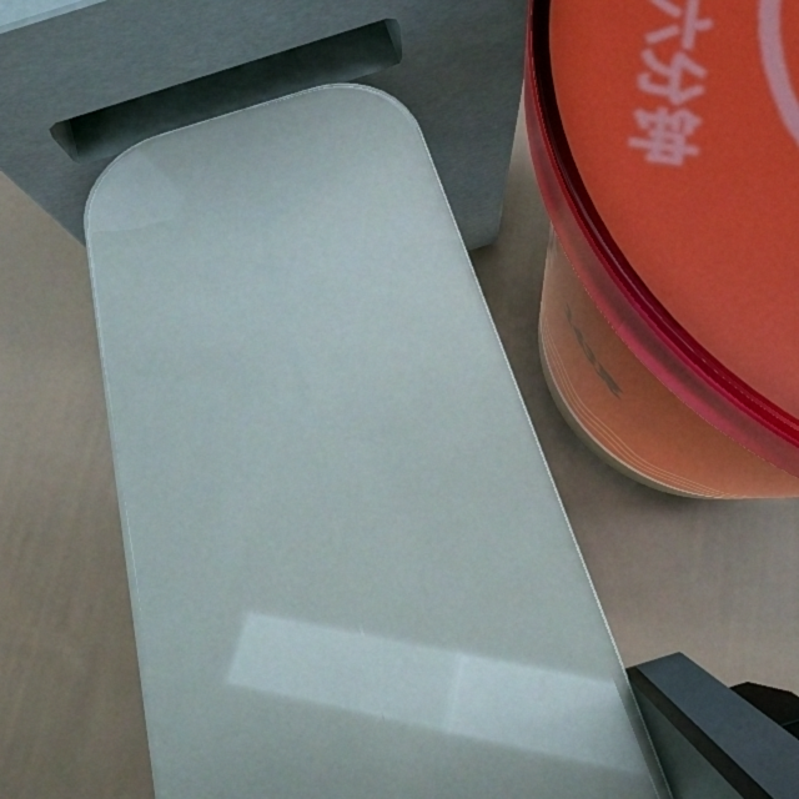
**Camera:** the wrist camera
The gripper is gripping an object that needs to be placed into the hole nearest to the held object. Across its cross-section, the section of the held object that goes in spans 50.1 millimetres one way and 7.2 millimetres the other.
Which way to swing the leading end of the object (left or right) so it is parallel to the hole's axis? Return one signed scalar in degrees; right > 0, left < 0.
-2

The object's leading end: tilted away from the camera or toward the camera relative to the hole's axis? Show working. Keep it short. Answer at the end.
If it were straight, the object would be seen about 54° from end-on
It's seen about 44° from end-on
Its rear end leans 54 - 44 = 10° toward the camera, so its leading end points away from the camera
Answer: Away

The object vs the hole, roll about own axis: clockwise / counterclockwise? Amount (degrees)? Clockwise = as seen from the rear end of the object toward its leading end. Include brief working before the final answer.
Across its leading end, its midline runs from (126, 159) to (354, 89)
Matched to the hole, that would run from (125, 158) to (354, 90)
So it's rolled about 1° counterclockwise
Answer: 1° counterclockwise

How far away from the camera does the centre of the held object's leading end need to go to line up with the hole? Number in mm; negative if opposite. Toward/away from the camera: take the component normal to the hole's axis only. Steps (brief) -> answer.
Leading end at (240, 124), hole at (231, 93)
Gap along the axis ≈ 4.2 mm
Pushed straight in, it lands at (233, 101)
Its miss has a component of 7.5 px away from the camera
Scale that way ≈ 4.36 px/mm
Offset = 7.5 / 4.36 = 1.7 mm
Answer: -1.7
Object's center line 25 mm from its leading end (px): (273, 255)
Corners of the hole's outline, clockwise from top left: (42, 126), (399, 14), (403, 63), (78, 166)
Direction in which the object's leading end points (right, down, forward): [-0.27, -0.88, 0.40]
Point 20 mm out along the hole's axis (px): (266, 208)
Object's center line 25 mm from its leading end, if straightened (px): (284, 269)
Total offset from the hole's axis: 1.7 mm
